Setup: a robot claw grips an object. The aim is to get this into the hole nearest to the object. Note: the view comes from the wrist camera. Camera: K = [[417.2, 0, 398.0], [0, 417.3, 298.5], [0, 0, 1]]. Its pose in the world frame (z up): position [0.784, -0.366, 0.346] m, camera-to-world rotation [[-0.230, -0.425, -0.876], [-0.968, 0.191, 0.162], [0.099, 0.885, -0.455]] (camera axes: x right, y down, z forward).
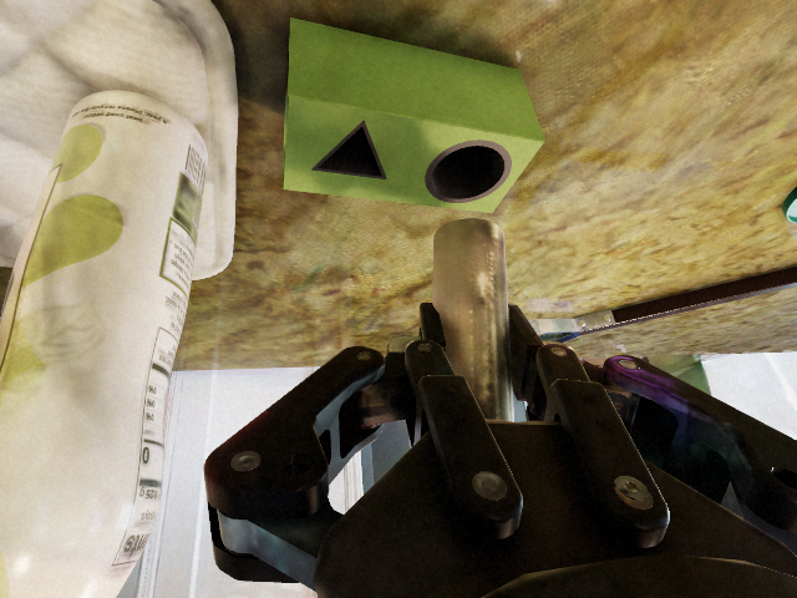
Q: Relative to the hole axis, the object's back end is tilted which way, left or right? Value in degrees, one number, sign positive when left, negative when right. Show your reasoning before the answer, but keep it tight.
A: Leading end at (468, 236)
50 mm back along its center line: (470, 350)
If it were straight, that would be at (491, 345)
The difference has a component of 21.8 px left
At about 2.68 px/mm, that's 21.8 / 2.68 = 8.1 mm
Its back end leans asin(8.1 / 50) = 9° that way, so its leading end points right
Final answer: 9
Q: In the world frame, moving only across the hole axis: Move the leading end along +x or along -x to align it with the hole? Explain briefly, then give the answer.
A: Move right ≈ 5.5 mm, along [0.05, -1.00, 0.00]
Move farther from the camera ≈ -11.6 mm, along [-1.00, -0.05, 0.00]
x: 5.5 × 0.05 + -11.6 × -1.0 = 11.9 mm
Final answer: +x
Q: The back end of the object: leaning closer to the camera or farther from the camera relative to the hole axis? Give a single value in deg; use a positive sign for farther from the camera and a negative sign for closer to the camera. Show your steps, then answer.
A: If it were straight, the object would be seen about 56° from end-on
It's seen about 60° from end-on
Its back end leans 60 - 56 = 4° farther from the camera, so its leading end points closer to the camera
Final answer: 4
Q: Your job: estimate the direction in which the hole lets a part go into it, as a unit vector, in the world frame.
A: [0.00, 0.00, -1.00]
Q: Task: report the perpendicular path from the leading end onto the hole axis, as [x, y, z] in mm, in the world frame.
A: [11.8, -4.8, 0.0]
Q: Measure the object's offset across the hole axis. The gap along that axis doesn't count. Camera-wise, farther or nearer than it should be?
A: Farther
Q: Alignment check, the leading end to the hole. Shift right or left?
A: Right
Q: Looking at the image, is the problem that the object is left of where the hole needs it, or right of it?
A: It's left of it.
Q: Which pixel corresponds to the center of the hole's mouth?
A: (467, 174)
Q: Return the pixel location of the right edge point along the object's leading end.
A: (504, 232)
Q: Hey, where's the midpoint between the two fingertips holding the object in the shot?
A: (465, 326)
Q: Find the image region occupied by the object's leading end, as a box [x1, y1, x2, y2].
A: [433, 217, 504, 252]
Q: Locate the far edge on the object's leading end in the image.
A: (472, 252)
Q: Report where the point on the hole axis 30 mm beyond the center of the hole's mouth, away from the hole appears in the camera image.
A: (481, 231)
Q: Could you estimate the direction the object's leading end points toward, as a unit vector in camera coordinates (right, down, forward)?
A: [0.04, -0.93, 0.37]
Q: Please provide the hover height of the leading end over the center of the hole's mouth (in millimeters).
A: 23.0 mm
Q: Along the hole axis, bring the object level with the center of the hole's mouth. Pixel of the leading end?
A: (459, 194)
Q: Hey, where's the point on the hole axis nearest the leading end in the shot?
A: (477, 217)
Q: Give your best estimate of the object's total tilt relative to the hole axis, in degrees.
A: 10°
